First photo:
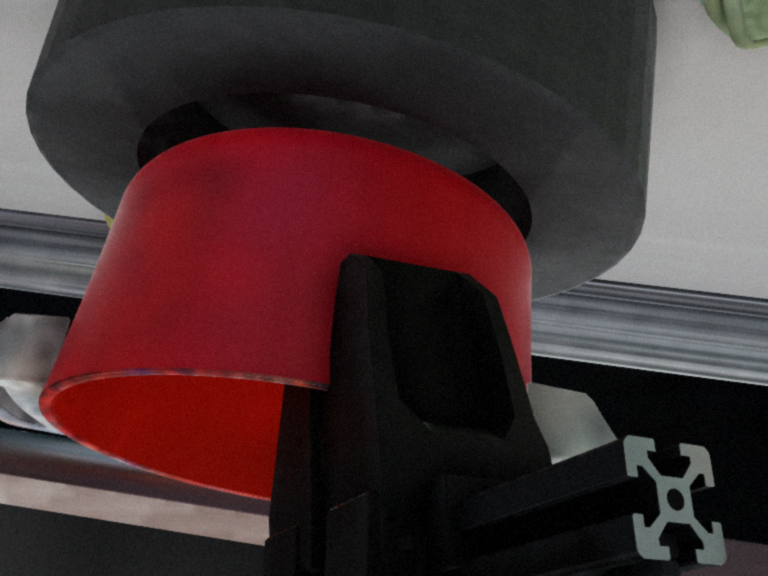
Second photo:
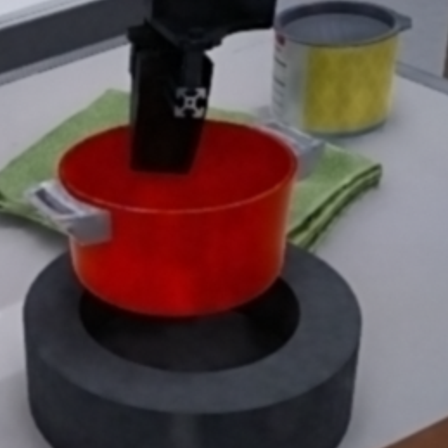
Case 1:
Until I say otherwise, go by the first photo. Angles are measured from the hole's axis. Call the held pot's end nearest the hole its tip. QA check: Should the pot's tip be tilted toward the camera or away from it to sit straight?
The tip should be tilted 4° toward the camera.
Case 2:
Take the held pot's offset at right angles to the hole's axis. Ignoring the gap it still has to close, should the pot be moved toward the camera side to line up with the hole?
No
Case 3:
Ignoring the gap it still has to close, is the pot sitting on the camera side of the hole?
Yes
